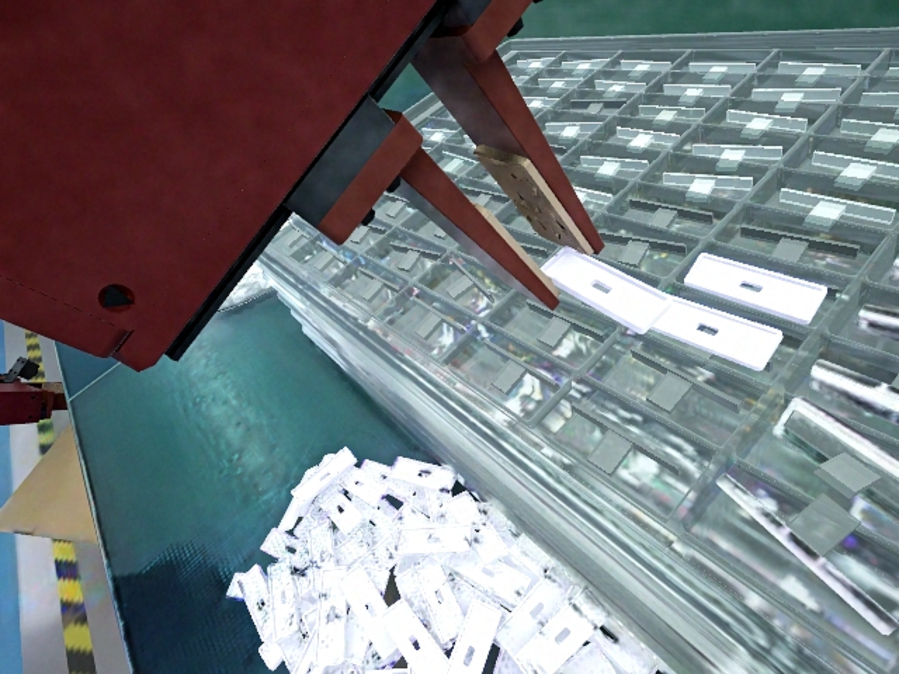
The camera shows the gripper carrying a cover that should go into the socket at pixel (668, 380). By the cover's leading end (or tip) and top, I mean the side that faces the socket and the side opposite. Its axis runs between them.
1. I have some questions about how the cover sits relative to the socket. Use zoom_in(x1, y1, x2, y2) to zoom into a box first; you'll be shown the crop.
zoom_in(429, 50, 899, 520)
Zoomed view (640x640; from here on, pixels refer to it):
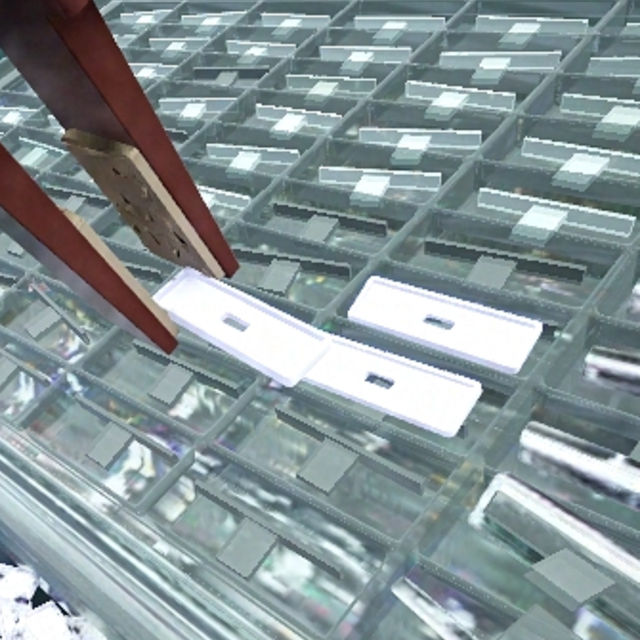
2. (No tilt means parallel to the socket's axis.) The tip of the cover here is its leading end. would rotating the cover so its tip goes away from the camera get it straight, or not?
no
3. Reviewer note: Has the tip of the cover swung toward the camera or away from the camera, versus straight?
The tip has swung 5° away from the camera.
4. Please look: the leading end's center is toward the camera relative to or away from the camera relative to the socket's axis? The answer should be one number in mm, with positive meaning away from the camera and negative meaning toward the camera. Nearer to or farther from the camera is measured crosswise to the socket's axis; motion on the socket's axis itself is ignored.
+13.1
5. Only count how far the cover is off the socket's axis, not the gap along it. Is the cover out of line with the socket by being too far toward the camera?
No
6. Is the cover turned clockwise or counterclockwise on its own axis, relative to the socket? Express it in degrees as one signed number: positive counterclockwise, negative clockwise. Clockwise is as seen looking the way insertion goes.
-5
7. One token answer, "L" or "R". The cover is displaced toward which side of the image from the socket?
L
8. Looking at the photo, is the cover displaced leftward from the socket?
Yes
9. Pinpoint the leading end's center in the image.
[235, 327]
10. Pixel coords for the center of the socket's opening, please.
[326, 449]
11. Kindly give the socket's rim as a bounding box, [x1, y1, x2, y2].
[211, 378, 461, 541]
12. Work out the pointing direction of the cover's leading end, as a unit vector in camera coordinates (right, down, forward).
[0.34, 0.59, 0.74]
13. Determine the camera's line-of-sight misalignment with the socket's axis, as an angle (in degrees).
36
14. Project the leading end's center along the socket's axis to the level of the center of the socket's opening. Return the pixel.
[247, 406]
